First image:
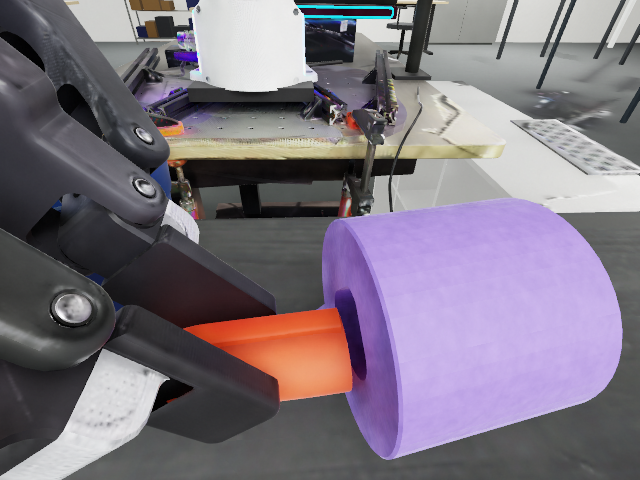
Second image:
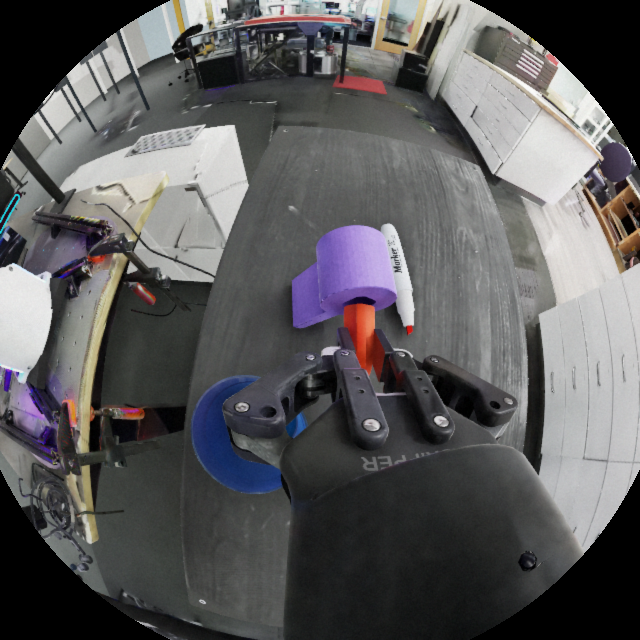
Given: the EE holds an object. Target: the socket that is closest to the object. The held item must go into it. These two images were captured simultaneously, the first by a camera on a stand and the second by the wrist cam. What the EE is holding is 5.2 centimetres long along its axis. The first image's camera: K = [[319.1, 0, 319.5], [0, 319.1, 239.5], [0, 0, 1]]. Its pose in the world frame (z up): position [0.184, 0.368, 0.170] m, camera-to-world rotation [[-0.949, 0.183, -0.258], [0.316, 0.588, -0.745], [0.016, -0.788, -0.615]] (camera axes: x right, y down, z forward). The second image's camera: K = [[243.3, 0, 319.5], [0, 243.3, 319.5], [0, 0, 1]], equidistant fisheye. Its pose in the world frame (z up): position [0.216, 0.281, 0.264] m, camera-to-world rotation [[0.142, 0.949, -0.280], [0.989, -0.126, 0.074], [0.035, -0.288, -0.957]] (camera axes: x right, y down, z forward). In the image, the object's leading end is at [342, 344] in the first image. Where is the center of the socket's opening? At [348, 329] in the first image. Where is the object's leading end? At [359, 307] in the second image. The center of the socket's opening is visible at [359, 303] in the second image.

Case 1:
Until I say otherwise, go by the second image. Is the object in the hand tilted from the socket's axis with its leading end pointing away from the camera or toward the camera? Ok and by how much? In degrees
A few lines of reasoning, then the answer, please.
If it were straight, the object would be seen about 71° from end-on
It's seen about 72° from end-on
Its rear end leans 72 - 71 = 1° away from the camera, so its leading end points toward the camera
So: toward, 1 degree

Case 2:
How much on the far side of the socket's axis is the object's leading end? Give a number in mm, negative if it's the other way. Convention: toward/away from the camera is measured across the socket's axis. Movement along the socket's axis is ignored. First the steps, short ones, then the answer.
The second image: leading end at [359, 307], socket at [359, 303]
The first image: leading end at [342, 344], socket at [348, 329]
Let g be the gap along the axis, d the offset away from the second image's camera, and s the offset to the right in the second image
s ≈ -0.2 mm
In the second image it looks 3.0 mm out along the axis: 0.94 g + 0.34 d = 3.0
In the first image it looks 3.4 mm across the axis (down is positive): 0.74 d + 0.68 s = 3.4
Solving: g = 1.5 mm, d = 4.8 mm
So: 4.8
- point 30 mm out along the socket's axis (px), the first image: [226, 354]
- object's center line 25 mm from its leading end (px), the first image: [245, 358]
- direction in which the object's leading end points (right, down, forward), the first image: [0.99, -0.10, 0.11]
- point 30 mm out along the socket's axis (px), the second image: [363, 344]
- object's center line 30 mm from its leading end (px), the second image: [359, 347]
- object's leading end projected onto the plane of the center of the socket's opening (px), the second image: [359, 305]
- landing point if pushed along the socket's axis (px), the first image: [348, 343]

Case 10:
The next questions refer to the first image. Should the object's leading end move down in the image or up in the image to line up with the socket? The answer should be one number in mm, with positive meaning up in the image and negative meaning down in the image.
3.3

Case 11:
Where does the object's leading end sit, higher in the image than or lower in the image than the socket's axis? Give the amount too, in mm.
lower, 3.3 mm

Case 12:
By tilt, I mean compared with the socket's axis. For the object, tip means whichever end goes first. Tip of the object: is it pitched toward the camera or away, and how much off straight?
Toward, 4°

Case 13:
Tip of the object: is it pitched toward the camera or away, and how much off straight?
Toward, 4°
